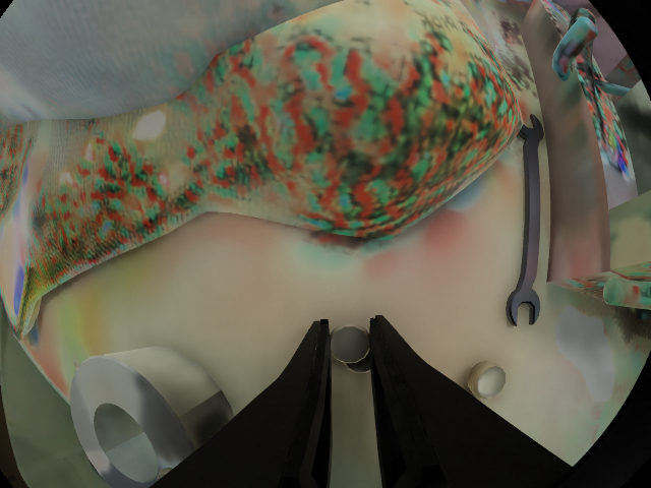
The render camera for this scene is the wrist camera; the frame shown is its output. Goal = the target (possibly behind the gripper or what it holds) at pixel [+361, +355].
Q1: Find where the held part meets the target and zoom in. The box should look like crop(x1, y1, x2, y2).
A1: crop(290, 280, 400, 390)
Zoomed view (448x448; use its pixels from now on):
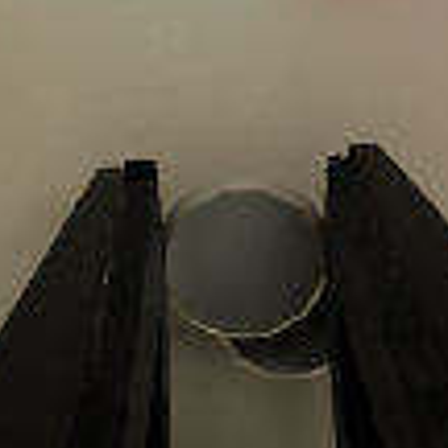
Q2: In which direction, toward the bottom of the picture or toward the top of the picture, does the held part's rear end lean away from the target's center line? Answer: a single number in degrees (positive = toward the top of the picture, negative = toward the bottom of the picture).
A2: -8
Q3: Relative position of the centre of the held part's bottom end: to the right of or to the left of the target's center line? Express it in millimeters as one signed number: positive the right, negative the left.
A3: -5
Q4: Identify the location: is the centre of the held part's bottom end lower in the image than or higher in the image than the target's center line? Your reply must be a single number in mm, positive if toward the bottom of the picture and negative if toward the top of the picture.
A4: -7
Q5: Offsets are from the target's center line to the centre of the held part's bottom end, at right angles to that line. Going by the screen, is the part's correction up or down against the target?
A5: The correction is down on the screen.
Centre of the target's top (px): (291, 307)
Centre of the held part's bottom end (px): (243, 249)
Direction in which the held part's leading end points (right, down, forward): [0.06, 0.07, 1.00]
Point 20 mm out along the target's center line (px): (306, 354)
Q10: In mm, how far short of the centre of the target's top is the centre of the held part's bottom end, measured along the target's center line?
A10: Hard to tell when looking along the axis: about 3 to 16 mm. A side view would help.
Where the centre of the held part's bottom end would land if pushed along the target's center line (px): (242, 241)
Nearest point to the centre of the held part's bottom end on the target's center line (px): (295, 320)
